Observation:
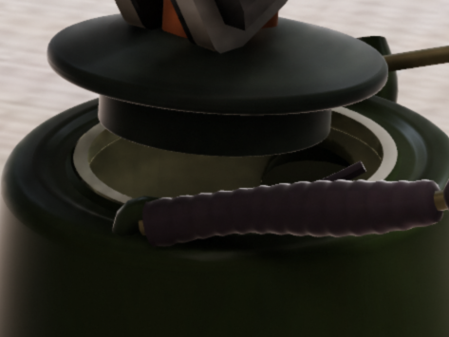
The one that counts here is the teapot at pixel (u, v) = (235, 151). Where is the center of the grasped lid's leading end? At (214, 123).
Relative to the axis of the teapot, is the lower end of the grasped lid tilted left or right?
Left

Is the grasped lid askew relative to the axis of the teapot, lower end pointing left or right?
Left

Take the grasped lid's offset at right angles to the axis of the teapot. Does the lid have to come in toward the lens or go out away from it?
out

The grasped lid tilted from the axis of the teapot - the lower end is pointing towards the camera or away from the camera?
Towards

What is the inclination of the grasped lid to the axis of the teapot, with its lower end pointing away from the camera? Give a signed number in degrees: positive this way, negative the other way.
-6
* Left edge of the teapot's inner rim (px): (86, 153)
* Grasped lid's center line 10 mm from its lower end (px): (217, 70)
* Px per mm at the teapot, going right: 5.5
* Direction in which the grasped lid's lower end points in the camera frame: [-0.08, 0.96, 0.28]
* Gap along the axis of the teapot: 6.3 mm
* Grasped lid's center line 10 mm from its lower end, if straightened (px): (213, 72)
